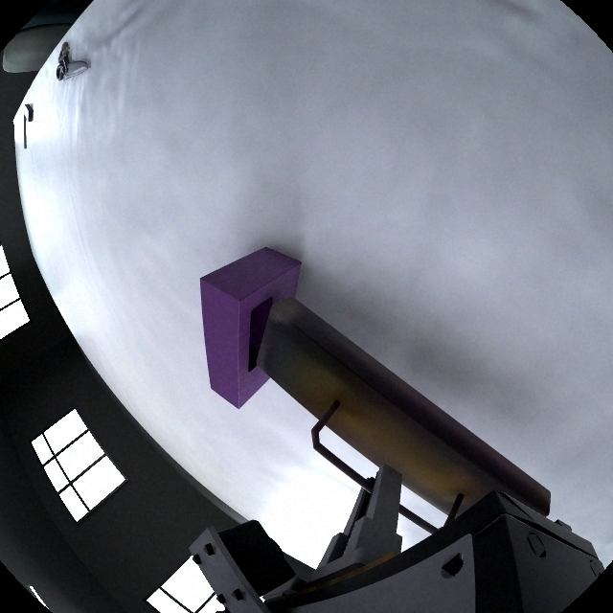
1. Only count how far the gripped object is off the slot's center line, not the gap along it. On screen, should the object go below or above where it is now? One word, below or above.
below
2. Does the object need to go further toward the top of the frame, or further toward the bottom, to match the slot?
Further toward the bottom
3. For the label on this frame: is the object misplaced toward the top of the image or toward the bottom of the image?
Top
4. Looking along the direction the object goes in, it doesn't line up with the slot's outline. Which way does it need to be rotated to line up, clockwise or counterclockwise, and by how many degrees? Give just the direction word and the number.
counterclockwise 3.0
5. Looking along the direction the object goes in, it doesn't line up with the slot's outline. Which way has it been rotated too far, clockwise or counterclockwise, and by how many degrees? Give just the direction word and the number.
clockwise 3.0
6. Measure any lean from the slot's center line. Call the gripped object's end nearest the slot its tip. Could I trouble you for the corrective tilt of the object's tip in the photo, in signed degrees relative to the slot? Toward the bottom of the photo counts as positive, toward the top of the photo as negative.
+10.1°
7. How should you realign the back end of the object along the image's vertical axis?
Tilt it up
